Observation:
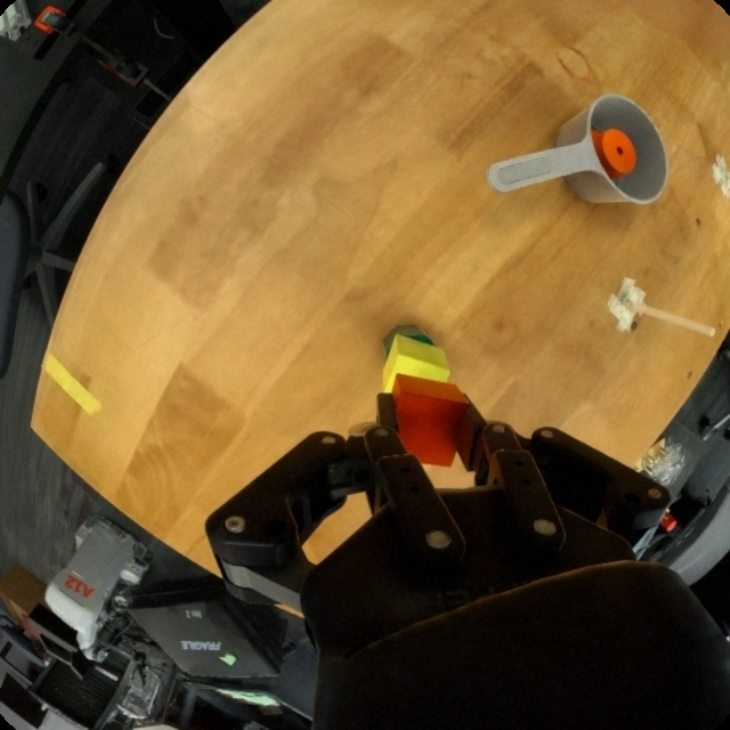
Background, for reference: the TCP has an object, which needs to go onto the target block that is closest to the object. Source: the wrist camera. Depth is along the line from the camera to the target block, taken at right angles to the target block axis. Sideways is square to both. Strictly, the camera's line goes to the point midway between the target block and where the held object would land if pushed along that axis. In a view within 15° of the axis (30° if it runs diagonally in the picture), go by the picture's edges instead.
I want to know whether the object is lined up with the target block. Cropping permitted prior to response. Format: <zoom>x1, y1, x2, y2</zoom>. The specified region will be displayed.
<zoom>380, 330, 520, 470</zoom>
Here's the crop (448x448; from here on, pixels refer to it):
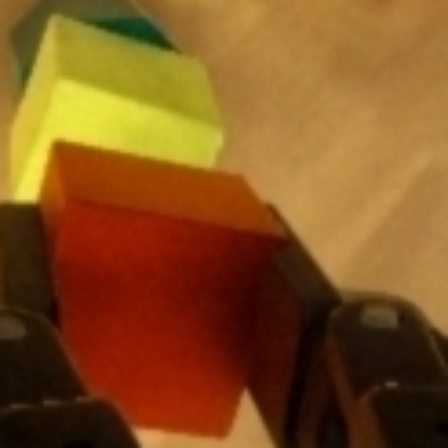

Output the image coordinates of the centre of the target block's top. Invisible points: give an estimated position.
(118, 172)

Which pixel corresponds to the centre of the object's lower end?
(126, 248)

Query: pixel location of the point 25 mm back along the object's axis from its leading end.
(155, 318)

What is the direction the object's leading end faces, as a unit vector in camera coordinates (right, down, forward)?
[-0.02, -0.28, 0.96]

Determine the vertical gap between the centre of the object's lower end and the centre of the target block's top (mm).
31.6 mm

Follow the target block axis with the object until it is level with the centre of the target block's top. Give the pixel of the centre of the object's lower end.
(98, 178)

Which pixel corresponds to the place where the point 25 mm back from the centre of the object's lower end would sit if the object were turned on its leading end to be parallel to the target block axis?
(155, 321)

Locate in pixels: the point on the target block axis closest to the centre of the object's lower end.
(150, 241)

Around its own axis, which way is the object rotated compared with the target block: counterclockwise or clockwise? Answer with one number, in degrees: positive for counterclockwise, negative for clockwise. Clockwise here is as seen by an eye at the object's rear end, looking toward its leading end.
6

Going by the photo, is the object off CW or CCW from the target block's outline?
It's off 6° CCW.

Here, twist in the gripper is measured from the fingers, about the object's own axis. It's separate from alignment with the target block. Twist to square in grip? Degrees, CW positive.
-12°

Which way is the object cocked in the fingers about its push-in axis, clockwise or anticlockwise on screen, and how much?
clockwise, 12°
